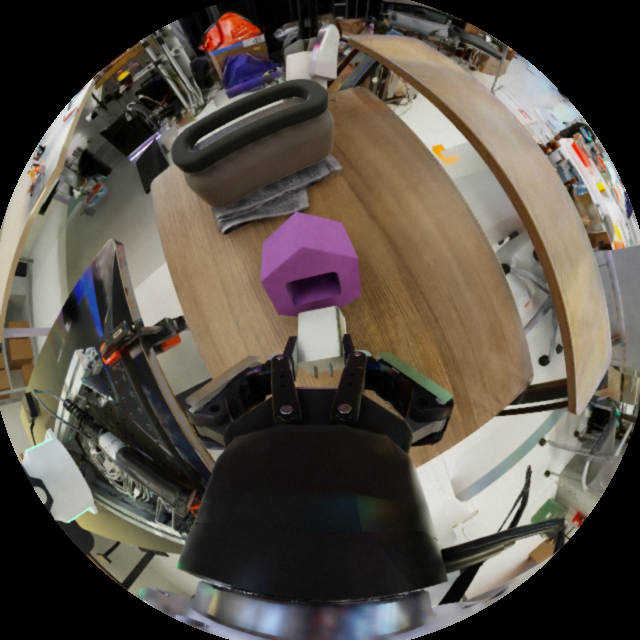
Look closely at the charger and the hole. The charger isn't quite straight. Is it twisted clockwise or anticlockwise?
anticlockwise

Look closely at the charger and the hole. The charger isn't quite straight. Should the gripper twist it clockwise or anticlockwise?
clockwise

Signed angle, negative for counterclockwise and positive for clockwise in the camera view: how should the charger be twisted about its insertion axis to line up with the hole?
9°

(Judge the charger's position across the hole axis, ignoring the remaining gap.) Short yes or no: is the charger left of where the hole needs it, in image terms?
No

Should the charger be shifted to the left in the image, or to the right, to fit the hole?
It should be shifted to the left.

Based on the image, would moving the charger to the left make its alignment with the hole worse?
No

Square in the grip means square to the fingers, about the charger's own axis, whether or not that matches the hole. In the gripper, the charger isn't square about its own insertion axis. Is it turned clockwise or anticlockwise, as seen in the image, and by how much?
anticlockwise, 17°

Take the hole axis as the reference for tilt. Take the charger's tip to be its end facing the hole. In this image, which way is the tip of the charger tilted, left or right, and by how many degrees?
Right, 8 degrees

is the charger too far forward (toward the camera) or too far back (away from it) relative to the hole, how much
too far back, 29 mm
